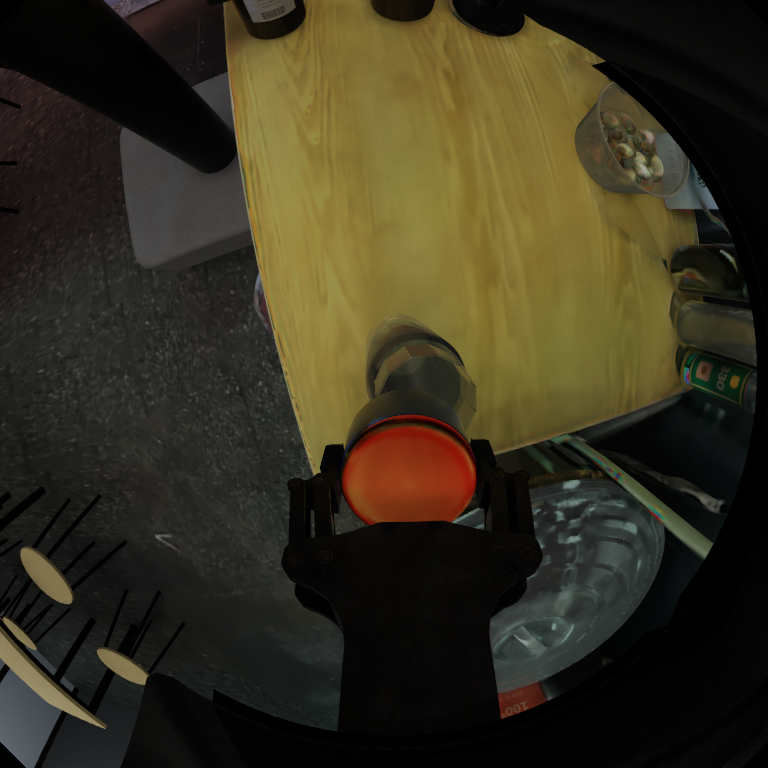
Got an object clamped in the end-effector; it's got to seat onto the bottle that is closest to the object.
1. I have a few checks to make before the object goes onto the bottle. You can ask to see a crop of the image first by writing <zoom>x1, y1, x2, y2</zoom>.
<zoom>310, 260, 600, 550</zoom>
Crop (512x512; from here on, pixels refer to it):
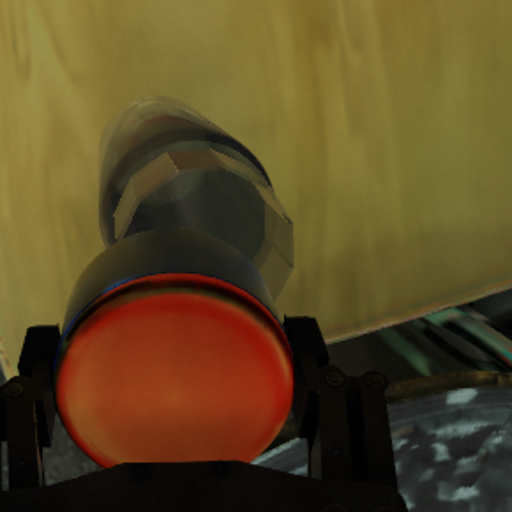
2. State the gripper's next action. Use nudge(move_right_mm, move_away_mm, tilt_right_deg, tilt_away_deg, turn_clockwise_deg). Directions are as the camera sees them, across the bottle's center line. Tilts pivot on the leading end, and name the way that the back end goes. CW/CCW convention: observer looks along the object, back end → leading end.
nudge(18.0, -14.4, 4, 2, 0)
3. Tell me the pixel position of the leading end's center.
(170, 327)
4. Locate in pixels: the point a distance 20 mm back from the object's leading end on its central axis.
(172, 357)
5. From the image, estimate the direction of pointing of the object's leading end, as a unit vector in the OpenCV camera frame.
[0.03, -0.25, 0.97]
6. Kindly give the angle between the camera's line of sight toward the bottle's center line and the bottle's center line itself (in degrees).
21
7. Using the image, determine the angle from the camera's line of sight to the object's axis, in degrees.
24
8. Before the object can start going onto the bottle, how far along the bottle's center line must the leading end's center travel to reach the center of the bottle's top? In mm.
9.1 mm
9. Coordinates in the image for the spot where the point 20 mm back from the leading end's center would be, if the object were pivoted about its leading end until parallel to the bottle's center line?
(177, 358)
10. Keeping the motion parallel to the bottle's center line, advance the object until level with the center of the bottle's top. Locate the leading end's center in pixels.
(167, 314)
